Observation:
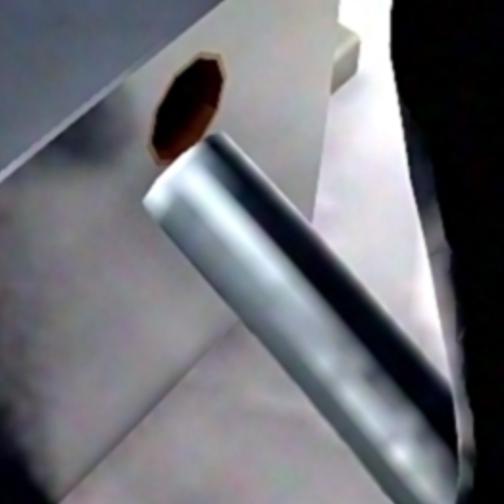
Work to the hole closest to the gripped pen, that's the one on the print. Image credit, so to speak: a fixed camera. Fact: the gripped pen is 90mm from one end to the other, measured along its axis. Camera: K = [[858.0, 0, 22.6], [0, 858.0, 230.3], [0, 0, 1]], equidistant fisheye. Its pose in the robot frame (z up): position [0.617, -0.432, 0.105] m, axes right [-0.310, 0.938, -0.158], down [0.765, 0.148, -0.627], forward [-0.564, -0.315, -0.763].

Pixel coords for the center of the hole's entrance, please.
(188, 109)

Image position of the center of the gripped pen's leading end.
(183, 171)

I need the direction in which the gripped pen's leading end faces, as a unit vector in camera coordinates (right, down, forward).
[-0.61, -0.73, 0.30]

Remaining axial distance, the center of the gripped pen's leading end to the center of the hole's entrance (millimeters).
5.3 mm

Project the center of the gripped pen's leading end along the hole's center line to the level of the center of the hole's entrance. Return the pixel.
(137, 144)

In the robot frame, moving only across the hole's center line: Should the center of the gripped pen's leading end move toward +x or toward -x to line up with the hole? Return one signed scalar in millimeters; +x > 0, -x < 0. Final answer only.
-6.5

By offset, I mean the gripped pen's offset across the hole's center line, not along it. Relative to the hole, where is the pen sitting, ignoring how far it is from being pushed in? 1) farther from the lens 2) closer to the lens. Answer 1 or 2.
2

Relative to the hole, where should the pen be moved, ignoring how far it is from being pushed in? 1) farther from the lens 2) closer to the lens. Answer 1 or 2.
1

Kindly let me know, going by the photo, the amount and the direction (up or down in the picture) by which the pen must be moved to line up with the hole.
Up, 5.0 mm

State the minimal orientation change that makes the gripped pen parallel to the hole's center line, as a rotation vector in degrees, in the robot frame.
[17, -9, 7]

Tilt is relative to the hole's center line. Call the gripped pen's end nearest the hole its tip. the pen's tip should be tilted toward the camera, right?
no

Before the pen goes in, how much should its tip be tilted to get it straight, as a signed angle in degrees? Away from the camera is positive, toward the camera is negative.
+11°

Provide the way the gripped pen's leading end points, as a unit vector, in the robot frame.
[-0.54, -0.77, 0.33]

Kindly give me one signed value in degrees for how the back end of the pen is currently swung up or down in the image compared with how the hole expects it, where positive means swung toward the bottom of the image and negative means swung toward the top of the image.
+17°
